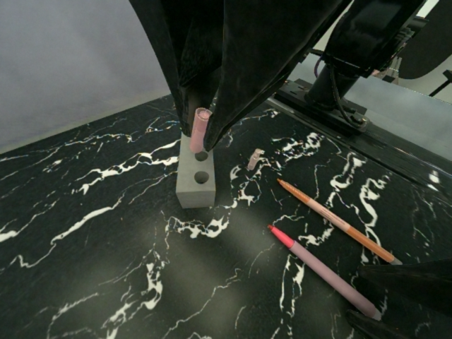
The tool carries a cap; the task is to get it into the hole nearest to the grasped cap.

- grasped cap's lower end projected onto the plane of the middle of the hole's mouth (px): (197, 160)
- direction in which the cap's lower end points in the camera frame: [-0.34, 0.47, 0.82]
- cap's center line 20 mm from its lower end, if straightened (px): (194, 130)

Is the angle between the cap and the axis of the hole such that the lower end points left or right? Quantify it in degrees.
12° left

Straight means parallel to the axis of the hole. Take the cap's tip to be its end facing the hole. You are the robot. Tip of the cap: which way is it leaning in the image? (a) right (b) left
b
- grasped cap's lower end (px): (195, 147)

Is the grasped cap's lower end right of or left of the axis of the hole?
left
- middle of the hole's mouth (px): (201, 156)

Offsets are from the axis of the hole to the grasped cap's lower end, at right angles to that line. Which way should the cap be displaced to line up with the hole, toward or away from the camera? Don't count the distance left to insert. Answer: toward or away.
away

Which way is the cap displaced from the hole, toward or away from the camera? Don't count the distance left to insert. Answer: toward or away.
toward
